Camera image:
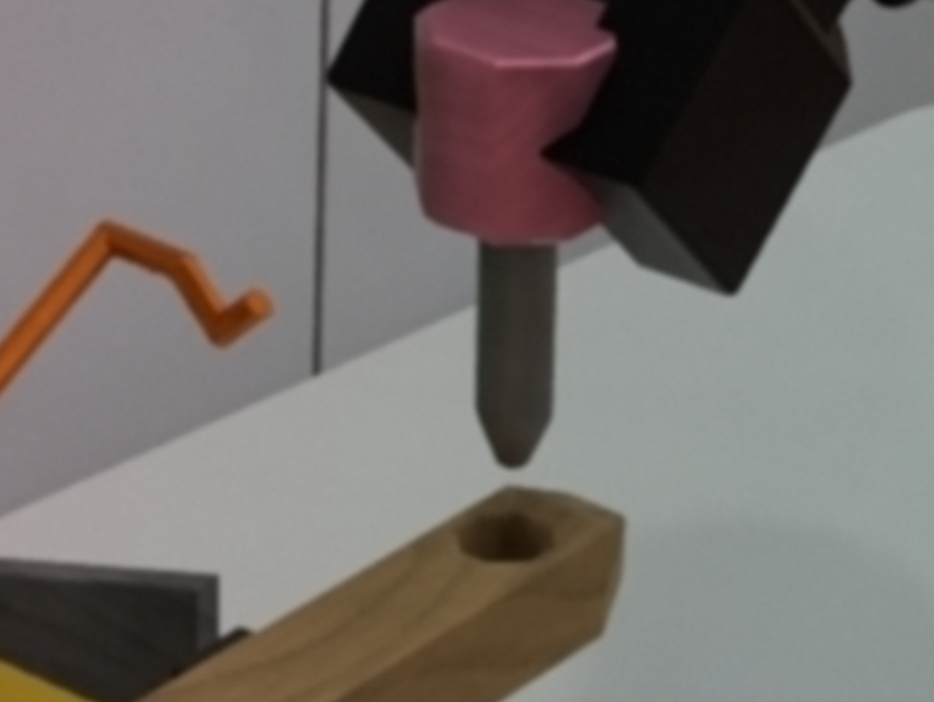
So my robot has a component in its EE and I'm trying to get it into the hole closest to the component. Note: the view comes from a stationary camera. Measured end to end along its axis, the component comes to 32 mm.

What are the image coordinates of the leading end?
[512, 464]
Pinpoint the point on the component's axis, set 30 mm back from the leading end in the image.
[522, 48]
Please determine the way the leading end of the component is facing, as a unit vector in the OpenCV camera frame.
[-0.08, 0.87, 0.48]
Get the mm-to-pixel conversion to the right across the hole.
15.0
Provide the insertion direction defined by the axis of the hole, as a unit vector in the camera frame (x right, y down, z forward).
[-0.10, 0.86, 0.50]
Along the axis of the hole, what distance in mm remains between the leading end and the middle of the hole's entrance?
4.5 mm
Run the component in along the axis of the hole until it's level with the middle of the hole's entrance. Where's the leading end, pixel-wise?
[509, 522]
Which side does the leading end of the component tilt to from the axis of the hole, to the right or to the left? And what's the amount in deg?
right, 1°
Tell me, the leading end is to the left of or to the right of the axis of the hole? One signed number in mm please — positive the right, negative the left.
0.4
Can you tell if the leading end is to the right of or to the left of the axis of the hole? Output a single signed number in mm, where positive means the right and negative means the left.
0.4
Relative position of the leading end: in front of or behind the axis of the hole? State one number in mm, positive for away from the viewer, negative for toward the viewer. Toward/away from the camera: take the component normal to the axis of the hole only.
2.3
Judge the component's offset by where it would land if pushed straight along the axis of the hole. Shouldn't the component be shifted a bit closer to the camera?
Yes
